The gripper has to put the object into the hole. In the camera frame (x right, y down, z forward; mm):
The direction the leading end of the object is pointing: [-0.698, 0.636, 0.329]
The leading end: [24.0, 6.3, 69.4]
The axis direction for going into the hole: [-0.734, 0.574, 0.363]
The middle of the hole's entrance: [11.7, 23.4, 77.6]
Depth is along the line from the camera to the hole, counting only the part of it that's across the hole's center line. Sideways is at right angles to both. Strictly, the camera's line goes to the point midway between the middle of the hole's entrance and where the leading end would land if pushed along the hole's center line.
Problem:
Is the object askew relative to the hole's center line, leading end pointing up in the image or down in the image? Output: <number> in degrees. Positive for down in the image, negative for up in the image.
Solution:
4
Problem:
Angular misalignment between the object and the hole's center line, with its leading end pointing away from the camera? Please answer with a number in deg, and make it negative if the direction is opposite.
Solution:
-1
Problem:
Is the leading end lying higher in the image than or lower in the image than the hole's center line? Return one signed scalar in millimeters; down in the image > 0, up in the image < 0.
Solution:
-5.5
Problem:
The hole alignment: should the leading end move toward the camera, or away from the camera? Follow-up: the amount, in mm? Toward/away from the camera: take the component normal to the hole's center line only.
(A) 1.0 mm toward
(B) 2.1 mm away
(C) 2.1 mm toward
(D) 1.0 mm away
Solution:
B
